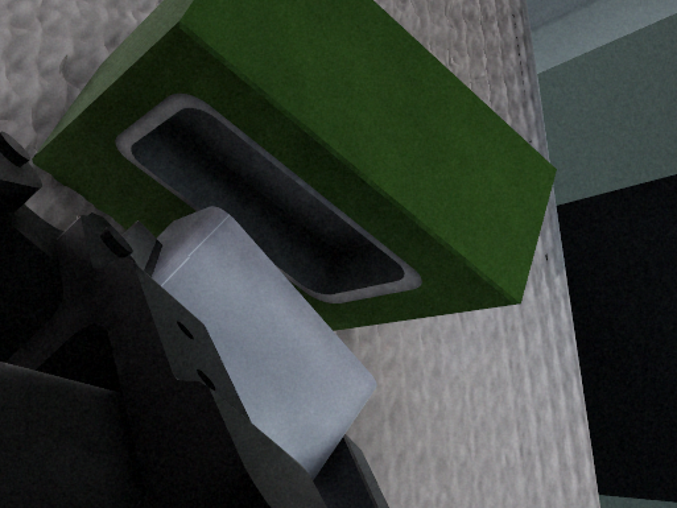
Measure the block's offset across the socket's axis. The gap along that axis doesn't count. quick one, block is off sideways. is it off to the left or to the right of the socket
to the right
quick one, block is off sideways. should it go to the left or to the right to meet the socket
to the left
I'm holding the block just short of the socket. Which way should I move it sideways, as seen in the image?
Left.
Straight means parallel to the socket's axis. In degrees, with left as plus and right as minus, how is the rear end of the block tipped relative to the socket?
+13.6°
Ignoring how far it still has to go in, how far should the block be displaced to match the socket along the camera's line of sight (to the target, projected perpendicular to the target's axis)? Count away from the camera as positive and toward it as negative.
-17 mm
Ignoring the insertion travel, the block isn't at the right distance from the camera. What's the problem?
It's too far from the camera.
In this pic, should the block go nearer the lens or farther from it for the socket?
Nearer
